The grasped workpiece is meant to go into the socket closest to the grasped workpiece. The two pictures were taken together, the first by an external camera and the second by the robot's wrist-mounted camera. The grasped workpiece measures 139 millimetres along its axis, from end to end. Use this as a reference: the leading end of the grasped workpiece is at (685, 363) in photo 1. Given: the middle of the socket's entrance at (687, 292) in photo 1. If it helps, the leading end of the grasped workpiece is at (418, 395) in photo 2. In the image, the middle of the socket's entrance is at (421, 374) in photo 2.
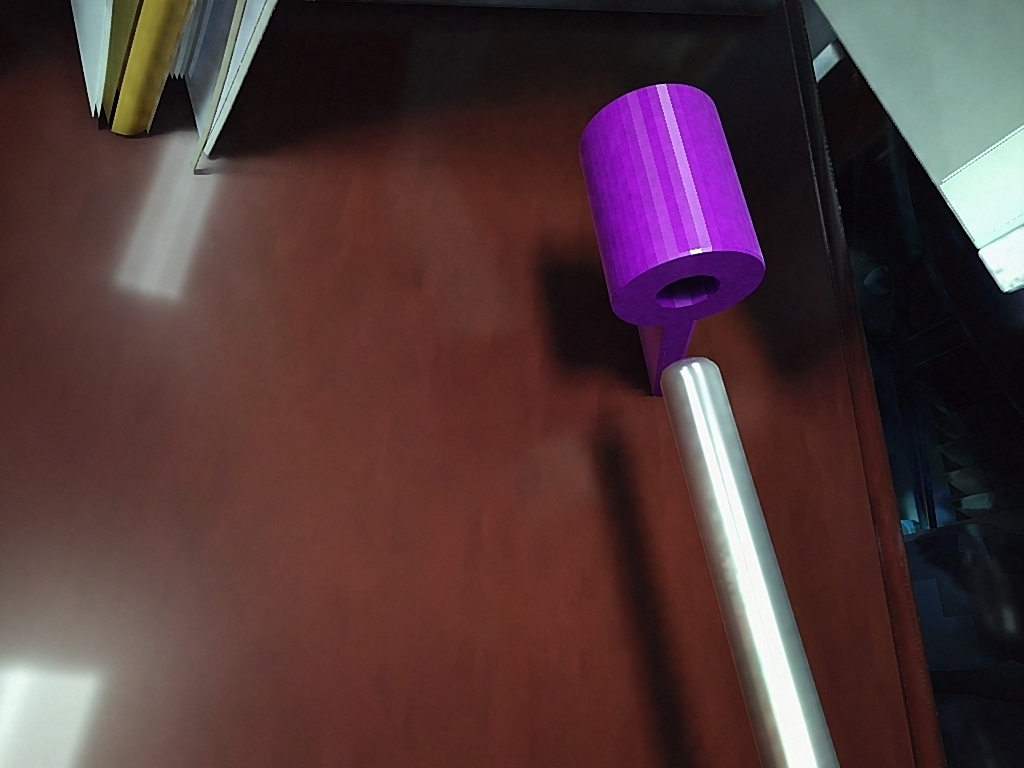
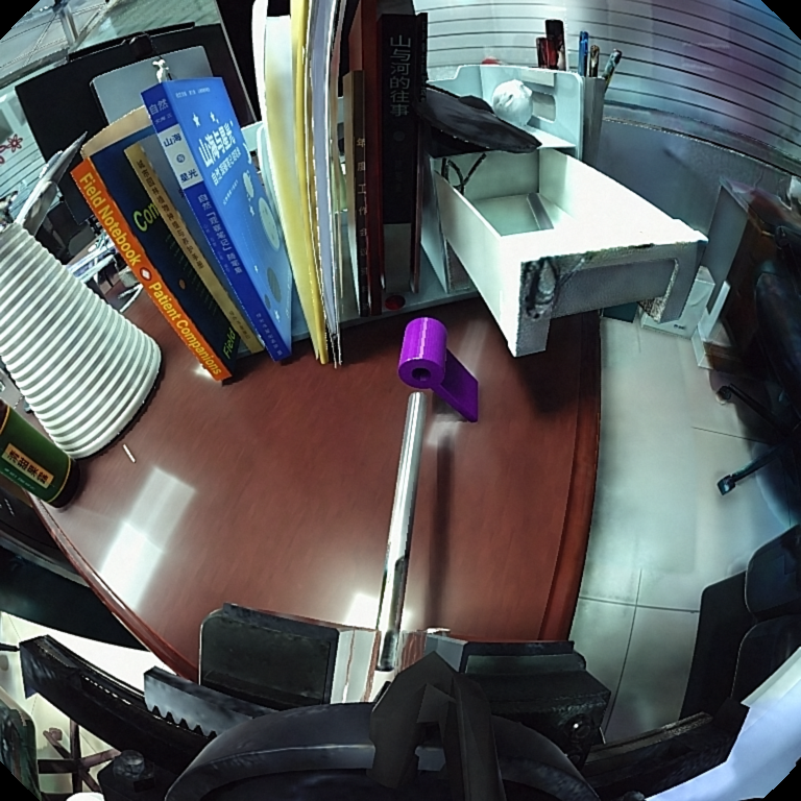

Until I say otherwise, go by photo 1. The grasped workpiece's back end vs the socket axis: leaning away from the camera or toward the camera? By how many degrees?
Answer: 1° toward

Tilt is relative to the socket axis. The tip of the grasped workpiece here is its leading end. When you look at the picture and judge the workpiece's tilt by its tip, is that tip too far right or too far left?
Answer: The tip is too far left.

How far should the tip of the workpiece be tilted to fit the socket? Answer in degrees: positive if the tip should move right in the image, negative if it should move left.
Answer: +2°

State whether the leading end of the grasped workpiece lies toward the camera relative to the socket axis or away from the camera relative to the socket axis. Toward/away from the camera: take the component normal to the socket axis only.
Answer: away

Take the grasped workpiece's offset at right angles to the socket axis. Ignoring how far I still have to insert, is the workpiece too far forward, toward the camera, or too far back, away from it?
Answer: It's too far back.

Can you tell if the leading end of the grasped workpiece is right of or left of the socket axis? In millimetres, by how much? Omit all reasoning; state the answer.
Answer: 3 mm left

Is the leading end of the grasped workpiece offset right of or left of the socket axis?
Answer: left
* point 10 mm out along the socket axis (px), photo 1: (701, 344)
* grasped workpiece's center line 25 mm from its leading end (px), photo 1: (726, 507)
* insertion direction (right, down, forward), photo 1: [-0.14, -0.92, 0.36]
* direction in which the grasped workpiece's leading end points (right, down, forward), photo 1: [-0.16, -0.91, 0.38]
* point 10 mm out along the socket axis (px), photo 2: (419, 388)
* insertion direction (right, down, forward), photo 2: [0.13, -0.80, 0.59]
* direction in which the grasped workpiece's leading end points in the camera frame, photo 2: [0.12, -0.78, 0.62]
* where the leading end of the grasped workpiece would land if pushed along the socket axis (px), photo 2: (420, 379)
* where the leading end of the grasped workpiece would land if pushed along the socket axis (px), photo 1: (670, 302)
